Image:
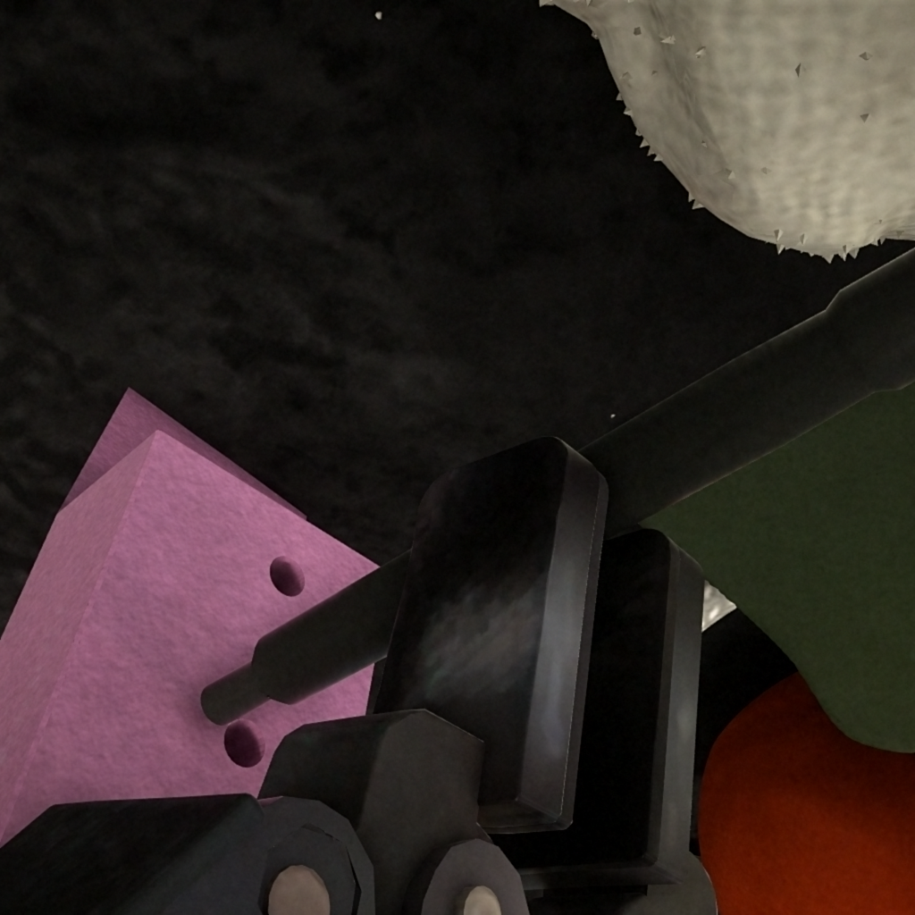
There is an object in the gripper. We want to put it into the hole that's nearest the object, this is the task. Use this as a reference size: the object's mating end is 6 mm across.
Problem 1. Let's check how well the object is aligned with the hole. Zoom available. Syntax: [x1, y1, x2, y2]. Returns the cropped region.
[70, 510, 410, 850]
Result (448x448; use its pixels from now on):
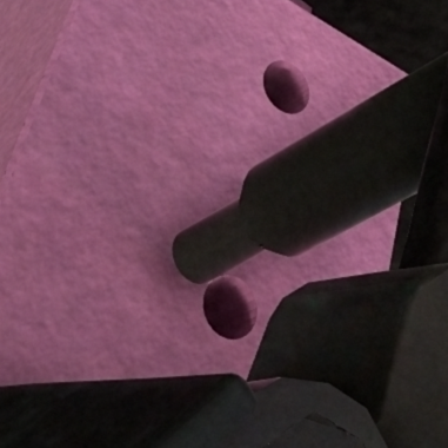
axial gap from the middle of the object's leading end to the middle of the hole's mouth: 6 mm
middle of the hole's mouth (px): (230, 307)

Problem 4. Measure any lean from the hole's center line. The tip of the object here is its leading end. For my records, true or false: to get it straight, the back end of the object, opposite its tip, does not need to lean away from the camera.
True

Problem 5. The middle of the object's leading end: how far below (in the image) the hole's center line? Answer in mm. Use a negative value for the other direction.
-6

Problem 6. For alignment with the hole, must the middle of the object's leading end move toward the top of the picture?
no
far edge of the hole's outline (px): (253, 294)
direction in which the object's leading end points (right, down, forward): [-0.75, 0.47, 0.46]
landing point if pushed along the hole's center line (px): (165, 271)
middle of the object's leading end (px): (195, 256)

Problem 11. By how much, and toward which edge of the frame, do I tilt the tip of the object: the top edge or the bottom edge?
2° toward the top edge
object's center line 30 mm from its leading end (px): (401, 140)

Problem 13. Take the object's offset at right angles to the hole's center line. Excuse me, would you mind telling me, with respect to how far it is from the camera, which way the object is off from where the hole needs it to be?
Too near the camera

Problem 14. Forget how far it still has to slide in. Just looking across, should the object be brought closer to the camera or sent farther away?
farther away
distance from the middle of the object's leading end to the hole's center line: 9 mm
